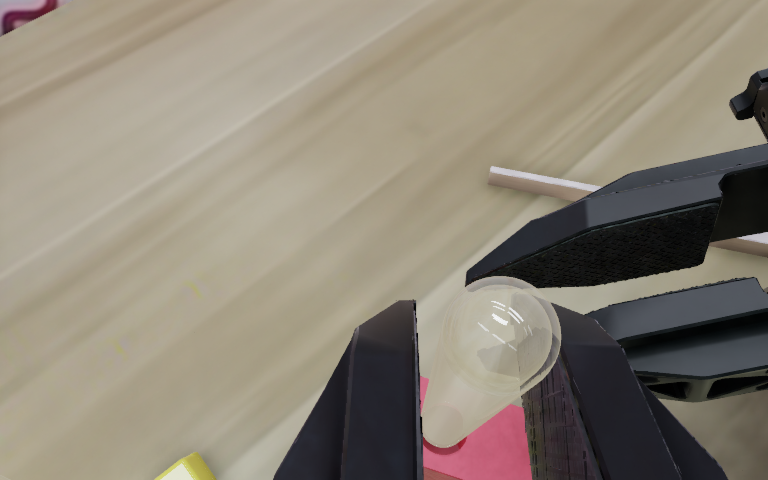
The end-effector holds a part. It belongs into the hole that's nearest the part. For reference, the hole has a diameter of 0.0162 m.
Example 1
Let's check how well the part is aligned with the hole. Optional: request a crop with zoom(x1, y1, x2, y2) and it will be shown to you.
zoom(340, 280, 540, 480)
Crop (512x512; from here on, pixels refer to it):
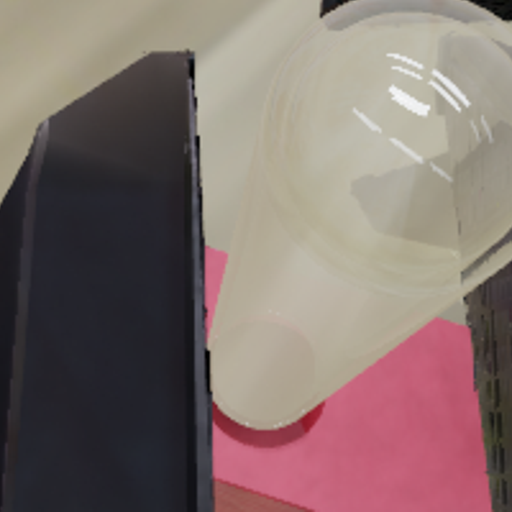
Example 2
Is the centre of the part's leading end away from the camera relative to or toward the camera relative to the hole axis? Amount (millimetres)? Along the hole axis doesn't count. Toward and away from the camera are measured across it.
Away, 1 mm
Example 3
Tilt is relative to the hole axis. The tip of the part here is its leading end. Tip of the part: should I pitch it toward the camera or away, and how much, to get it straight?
Toward, 13°
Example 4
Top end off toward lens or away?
toward
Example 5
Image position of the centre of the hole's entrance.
(263, 383)
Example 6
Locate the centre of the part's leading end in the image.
(263, 367)
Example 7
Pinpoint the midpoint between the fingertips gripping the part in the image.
(343, 19)
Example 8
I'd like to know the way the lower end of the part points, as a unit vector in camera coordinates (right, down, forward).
[0.04, 0.33, 0.94]
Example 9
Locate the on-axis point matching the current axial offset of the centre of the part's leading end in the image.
(265, 372)
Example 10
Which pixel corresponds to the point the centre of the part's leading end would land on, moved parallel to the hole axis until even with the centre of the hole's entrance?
(261, 377)
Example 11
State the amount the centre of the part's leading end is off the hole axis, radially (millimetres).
1 mm
